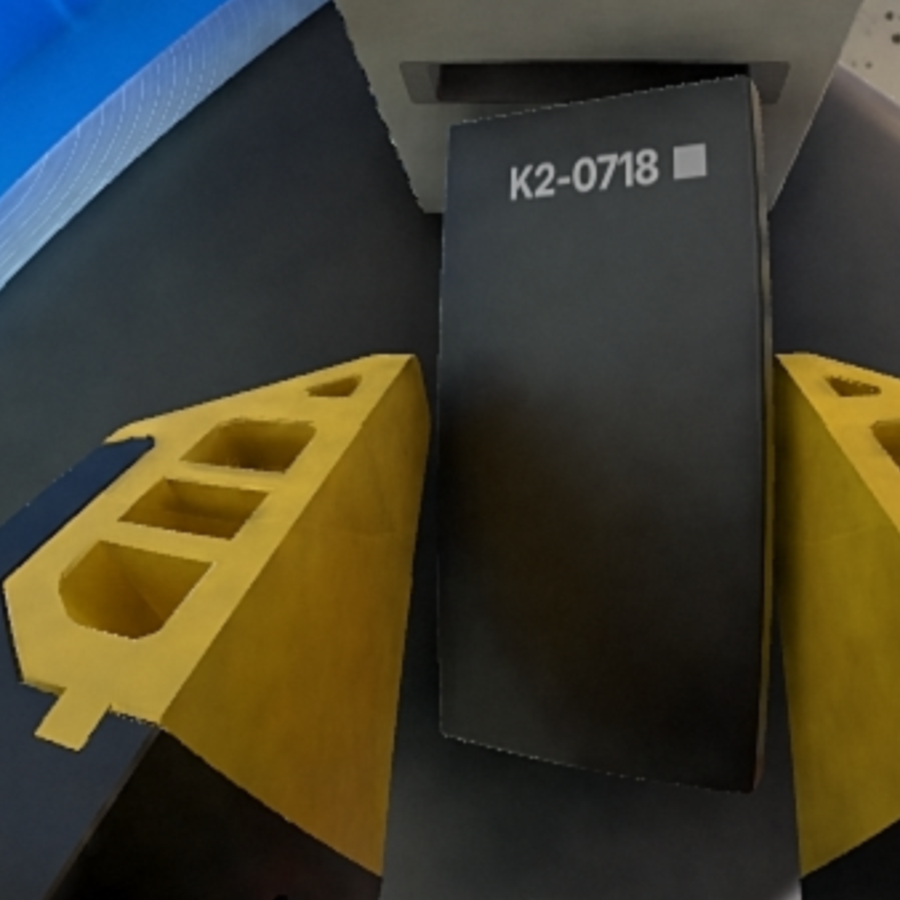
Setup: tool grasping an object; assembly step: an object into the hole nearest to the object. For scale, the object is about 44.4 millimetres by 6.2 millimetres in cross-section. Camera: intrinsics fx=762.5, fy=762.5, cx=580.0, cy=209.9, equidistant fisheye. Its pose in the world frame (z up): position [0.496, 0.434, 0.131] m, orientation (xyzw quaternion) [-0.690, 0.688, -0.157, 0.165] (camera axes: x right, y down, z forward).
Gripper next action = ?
Tilt the object's tail end 12.6° nearer to the camera, pivoting on its leading end. Roll it 24.4° clockwise, as seen from its tail end. Shift the object 2.6 mm further from the camera. Then guide it straight in.
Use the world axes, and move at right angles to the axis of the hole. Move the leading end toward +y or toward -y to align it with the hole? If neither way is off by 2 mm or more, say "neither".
neither
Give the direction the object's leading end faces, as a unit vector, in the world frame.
[0.98, 0.00, 0.22]
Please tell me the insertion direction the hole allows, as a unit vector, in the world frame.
[1.00, 0.00, 0.00]
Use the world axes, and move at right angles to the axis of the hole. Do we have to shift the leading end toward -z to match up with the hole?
Yes
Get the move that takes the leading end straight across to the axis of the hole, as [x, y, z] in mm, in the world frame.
[0.0, -0.1, -2.6]
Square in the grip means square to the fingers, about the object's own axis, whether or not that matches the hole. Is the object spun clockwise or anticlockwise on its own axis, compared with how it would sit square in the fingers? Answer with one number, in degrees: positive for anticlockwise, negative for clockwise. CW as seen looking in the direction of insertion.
24.1
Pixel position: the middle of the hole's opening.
(594, 81)
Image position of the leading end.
(594, 106)
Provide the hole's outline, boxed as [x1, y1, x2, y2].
[425, 64, 764, 101]
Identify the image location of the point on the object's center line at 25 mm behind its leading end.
(594, 289)
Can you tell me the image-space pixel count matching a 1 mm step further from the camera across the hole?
4.1
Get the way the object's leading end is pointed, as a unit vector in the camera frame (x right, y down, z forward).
[0.00, -0.97, 0.24]
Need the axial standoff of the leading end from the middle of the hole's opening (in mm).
6.1
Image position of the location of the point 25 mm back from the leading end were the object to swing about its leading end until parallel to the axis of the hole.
(595, 278)
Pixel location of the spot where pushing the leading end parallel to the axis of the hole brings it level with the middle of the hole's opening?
(594, 70)
